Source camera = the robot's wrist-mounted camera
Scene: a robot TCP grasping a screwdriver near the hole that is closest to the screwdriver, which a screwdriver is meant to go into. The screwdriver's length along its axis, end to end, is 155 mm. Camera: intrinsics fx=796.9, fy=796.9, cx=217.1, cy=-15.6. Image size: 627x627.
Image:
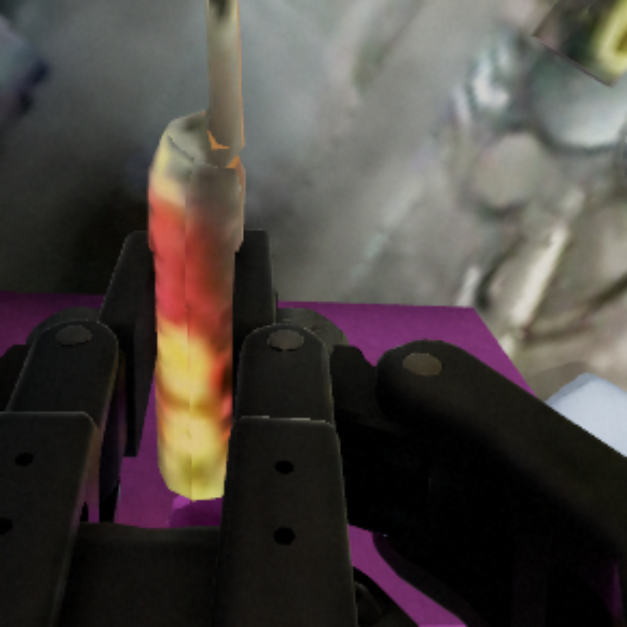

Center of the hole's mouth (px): x=214, y=523
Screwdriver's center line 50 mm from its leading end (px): x=194, y=245
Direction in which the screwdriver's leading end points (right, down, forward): [0.02, 0.97, 0.23]
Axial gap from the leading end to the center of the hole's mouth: 14 mm
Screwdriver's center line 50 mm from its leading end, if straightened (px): x=231, y=242
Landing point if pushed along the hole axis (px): x=195, y=520
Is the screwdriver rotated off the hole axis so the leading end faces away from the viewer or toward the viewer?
Away
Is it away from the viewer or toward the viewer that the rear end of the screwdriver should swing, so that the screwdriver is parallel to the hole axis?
Away
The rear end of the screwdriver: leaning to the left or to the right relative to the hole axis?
Left
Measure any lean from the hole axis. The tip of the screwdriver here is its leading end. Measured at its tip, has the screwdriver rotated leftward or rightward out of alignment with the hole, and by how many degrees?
Rightward, 8°
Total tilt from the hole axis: 8 deg
